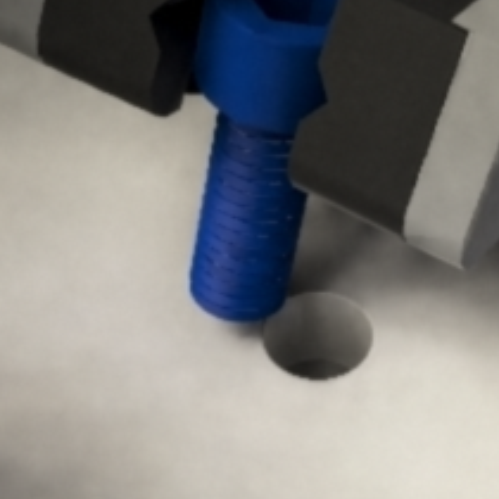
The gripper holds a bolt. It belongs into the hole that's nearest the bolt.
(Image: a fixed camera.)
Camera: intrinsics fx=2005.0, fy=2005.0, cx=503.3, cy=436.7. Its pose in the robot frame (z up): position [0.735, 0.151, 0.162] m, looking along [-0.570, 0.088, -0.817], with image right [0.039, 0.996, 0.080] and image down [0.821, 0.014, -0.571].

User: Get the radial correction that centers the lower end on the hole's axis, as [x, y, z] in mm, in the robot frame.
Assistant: [2.9, 6.7, 0.0]
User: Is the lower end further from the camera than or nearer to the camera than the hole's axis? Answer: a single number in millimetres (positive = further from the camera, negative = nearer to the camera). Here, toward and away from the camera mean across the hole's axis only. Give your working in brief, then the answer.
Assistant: Lower end at [237, 290], hole at [318, 334]
Gap along the axis ≈ 2.0 mm
Pushed straight in, it lands at [237, 305]
Its miss has a component of 30.0 px further from the camera
Scale that way ≈ 9.52 px/mm
Offset = 30.0 / 9.52 = 3.2 mm
So: 3.2
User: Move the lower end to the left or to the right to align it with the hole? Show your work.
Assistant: Lower end at [237, 290], hole at [318, 334]
Gap along the axis ≈ 2.0 mm
Pushed straight in, it lands at [237, 305]
Its miss has a component of 79.6 px to the left
Scale that way ≈ 12.16 px/mm
Offset = 79.6 / 12.16 = 6.5 mm
So: right
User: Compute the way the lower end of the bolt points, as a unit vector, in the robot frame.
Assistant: [0.20, -0.17, -0.97]
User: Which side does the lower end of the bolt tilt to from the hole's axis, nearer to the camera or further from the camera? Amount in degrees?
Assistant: nearer, 11°
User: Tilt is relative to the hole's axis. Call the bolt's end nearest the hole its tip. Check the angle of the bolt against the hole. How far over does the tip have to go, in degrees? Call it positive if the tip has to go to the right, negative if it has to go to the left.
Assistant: +10°
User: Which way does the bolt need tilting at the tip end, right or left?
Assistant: Right
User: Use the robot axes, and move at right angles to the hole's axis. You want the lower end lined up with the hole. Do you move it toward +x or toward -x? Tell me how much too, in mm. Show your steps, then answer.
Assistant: Move to the right ≈ 6.5 mm, along [-0.04, 1.00, 0.00]
Move further from the camera ≈ -3.2 mm, along [-1.00, -0.04, 0.00]
x: 6.5 × -0.04 + -3.2 × -1.0 = 2.9 mm
So: +x, 2.9 mm
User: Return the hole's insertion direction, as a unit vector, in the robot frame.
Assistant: [0.00, 0.00, -1.00]
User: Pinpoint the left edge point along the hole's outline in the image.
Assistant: [263, 335]
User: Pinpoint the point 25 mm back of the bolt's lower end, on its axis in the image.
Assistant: [287, 33]
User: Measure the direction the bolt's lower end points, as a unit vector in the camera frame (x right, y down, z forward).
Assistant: [-0.24, 0.71, 0.66]
